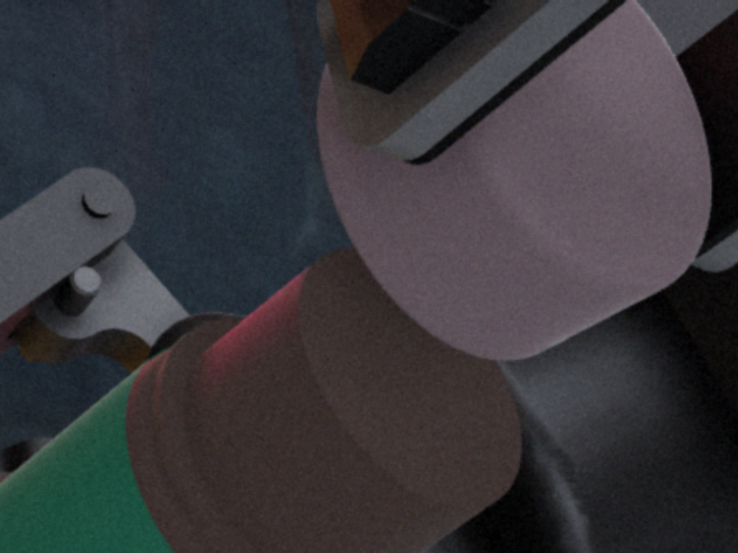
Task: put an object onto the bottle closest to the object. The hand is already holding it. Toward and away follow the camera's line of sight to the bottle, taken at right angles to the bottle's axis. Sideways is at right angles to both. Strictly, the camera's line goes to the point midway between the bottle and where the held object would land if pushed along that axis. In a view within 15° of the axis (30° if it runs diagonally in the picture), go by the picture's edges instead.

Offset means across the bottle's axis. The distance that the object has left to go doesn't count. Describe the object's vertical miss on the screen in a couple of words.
Too far up

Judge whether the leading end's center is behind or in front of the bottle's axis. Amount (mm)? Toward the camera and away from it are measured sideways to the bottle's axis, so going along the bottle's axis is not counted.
Behind, 10.9 mm

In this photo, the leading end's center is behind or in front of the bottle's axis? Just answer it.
Behind

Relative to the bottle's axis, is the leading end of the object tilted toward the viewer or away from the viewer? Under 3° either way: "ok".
Away

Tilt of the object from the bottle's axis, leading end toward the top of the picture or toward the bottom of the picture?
Up

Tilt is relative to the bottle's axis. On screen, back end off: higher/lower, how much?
Lower, 8°
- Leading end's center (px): [453, 187]
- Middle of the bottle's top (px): [415, 375]
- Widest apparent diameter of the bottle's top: 301 px
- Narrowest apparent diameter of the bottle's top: 165 px
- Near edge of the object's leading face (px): [355, 255]
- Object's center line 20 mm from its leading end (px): [592, 109]
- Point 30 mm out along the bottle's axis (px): [616, 222]
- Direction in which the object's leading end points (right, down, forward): [-0.70, 0.28, 0.66]
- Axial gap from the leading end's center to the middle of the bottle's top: 11.2 mm
